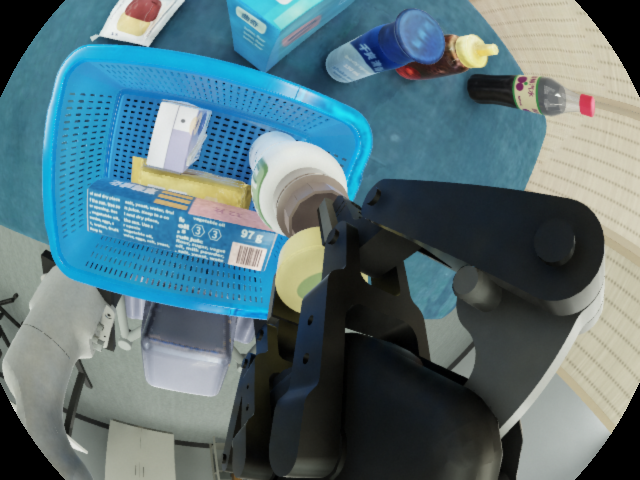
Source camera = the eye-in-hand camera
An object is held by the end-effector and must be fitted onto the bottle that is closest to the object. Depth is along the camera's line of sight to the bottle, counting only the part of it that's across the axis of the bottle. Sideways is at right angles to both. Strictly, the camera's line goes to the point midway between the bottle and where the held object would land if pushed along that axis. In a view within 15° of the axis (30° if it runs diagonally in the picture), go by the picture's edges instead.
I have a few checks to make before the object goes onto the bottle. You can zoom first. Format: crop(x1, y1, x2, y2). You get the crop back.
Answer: crop(220, 140, 410, 330)
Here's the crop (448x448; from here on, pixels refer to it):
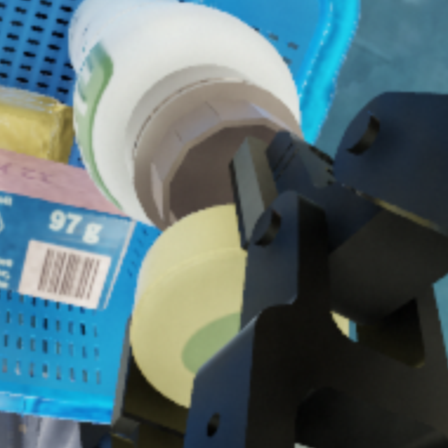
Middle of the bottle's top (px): x=241, y=195
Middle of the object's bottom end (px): x=235, y=288
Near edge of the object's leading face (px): x=189, y=211
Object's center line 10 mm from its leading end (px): x=238, y=318
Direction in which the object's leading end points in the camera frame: [-0.06, -0.50, 0.86]
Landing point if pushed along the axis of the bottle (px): x=222, y=262
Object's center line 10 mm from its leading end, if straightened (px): x=250, y=316

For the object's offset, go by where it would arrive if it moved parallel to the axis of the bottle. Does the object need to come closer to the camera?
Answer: Yes.

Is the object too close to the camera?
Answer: No.
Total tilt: 13 degrees
